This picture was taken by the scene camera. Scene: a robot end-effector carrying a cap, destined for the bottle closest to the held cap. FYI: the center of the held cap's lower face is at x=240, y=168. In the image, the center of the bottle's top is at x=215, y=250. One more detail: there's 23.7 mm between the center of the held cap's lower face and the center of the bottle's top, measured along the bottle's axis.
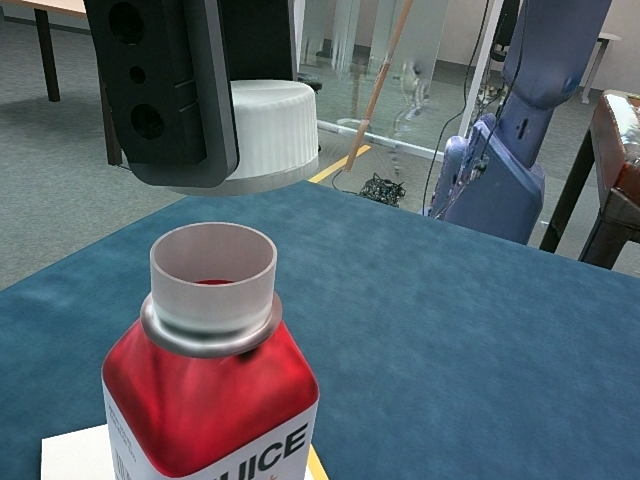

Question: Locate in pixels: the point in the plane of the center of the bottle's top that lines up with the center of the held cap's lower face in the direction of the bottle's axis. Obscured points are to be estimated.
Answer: x=237, y=246
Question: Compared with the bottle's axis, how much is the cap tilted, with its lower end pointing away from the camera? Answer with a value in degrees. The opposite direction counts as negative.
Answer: -5
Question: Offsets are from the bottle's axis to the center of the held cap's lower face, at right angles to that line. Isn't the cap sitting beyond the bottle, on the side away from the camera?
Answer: Yes
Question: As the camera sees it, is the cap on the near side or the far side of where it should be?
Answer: the far side
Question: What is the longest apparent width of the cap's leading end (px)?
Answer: 161
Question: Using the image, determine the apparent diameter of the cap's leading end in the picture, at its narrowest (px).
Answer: 47
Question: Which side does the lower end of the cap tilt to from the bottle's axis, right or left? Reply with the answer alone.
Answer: Right
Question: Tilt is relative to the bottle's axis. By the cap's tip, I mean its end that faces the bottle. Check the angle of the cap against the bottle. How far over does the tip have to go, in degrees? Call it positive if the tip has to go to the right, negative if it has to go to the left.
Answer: -9°
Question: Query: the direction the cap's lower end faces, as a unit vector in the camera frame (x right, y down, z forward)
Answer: [0.05, 0.89, 0.45]
